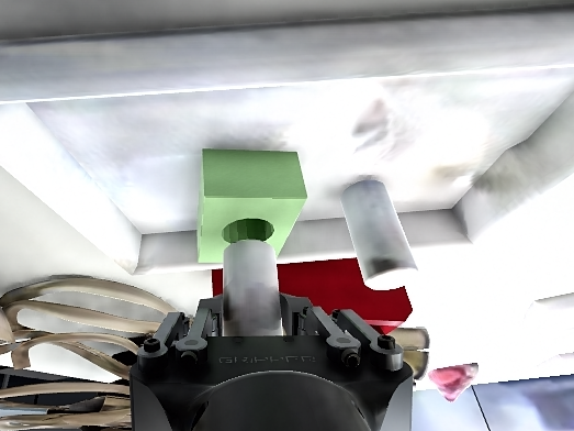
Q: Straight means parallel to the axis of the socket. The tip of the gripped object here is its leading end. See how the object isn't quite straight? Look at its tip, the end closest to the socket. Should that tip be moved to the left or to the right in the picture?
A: Left

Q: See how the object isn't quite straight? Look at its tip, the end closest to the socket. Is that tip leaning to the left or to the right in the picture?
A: Right

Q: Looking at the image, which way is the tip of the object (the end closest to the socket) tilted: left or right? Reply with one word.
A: right
